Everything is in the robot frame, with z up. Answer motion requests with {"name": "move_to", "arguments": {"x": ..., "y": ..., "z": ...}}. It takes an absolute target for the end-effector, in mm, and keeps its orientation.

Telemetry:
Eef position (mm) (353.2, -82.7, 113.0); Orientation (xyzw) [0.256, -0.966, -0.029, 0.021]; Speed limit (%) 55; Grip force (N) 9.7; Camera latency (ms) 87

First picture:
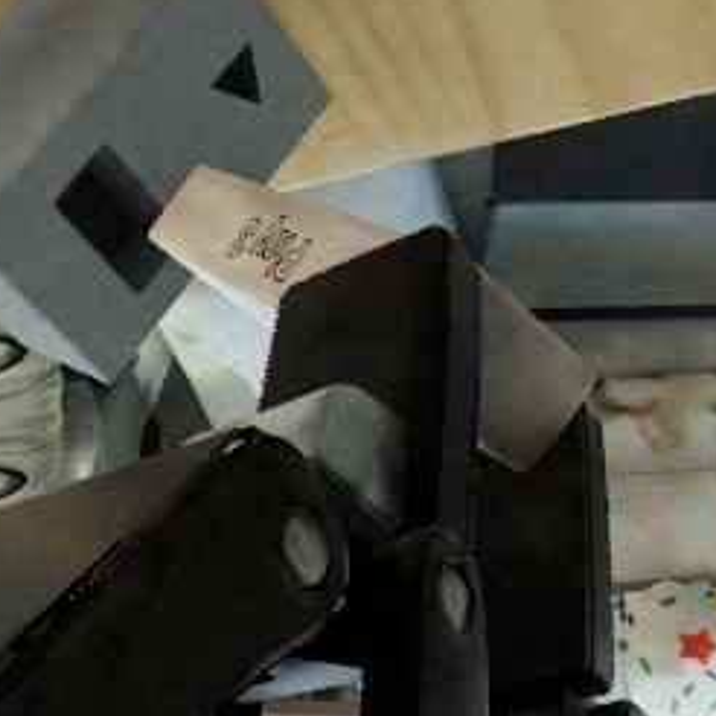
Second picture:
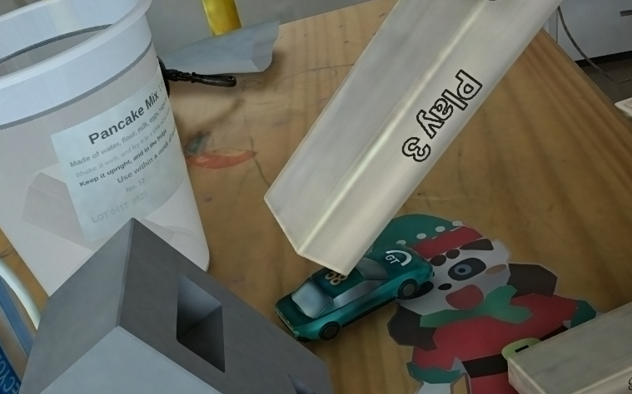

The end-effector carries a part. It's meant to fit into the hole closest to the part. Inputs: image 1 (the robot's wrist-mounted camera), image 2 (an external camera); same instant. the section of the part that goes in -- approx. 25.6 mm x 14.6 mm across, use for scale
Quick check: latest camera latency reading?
87 ms
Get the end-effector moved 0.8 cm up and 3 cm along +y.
{"name": "move_to", "arguments": {"x": 353.2, "y": -52.7, "z": 121.0}}
